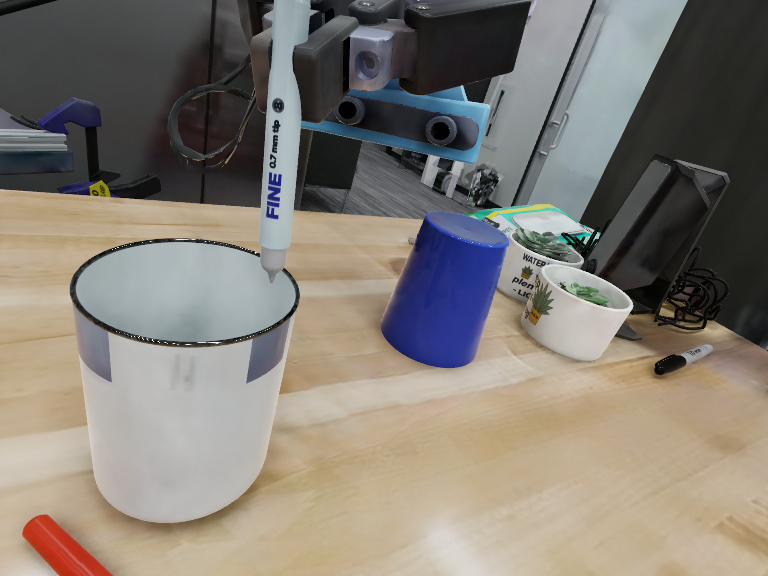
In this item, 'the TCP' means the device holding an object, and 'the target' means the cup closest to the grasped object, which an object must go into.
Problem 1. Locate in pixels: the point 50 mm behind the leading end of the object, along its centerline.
(282, 136)
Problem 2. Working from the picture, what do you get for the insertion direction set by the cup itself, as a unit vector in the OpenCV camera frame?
[-0.25, 0.86, 0.45]
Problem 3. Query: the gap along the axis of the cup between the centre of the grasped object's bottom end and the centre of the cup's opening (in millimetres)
7 mm
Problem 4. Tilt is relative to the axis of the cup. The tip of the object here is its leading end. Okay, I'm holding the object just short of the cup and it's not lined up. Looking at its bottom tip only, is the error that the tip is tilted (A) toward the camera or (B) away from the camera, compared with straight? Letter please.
A
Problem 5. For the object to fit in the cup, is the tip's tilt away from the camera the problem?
No
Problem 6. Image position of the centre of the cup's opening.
(196, 282)
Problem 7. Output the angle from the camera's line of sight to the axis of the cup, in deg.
60 degrees
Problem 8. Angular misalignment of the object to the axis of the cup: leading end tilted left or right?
right
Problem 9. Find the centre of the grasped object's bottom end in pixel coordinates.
(271, 283)
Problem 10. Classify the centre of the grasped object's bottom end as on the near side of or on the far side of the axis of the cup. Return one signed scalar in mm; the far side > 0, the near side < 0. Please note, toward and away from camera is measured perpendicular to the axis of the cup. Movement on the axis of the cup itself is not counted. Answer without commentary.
-7
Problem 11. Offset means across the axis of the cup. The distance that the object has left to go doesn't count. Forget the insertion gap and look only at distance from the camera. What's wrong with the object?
Too close to the camera.
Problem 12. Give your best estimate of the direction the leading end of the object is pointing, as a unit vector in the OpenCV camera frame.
[-0.17, 0.90, 0.40]
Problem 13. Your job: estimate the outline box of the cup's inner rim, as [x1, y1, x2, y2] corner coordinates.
[75, 240, 295, 340]
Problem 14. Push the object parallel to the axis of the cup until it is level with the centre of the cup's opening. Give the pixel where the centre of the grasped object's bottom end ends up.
(269, 299)
